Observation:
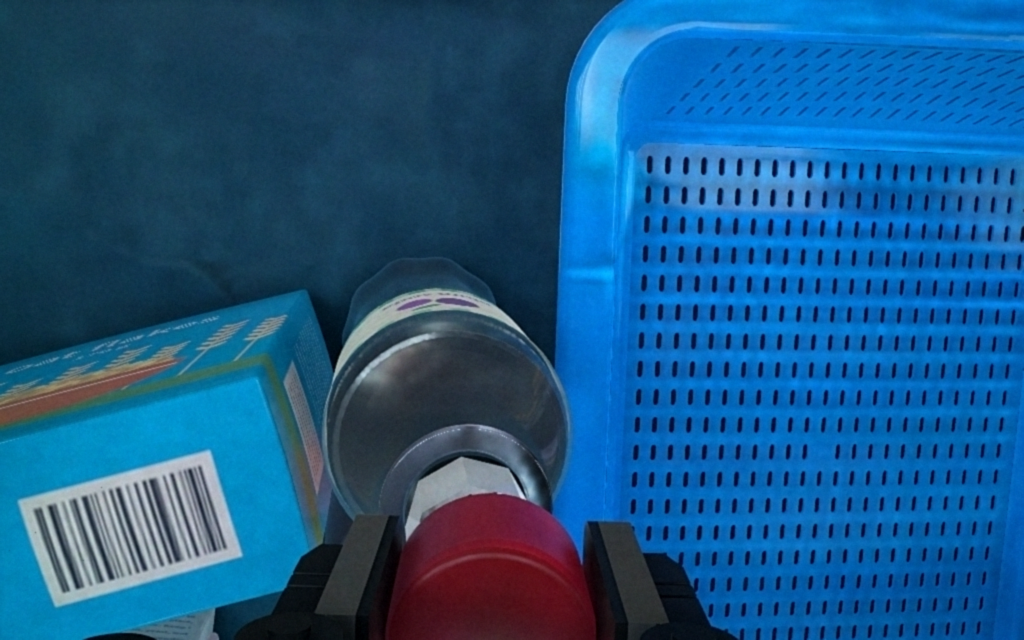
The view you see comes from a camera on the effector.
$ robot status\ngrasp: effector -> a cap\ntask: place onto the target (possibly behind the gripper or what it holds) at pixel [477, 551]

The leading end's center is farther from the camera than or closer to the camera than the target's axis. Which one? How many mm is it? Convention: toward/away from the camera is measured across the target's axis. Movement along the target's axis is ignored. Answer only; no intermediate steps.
closer, 1.8 mm

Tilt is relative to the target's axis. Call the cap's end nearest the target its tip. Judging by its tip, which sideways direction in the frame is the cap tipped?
Right

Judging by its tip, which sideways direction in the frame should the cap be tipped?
Left

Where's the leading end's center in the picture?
[489, 582]

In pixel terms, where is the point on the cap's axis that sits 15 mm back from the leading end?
[491, 626]

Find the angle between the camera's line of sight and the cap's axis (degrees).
24°

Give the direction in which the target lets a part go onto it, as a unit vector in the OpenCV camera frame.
[-0.13, -0.16, 0.98]

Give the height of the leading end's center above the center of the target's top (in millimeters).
17.5 mm

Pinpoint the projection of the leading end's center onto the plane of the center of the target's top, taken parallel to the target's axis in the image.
[479, 541]

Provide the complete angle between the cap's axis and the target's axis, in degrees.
5°
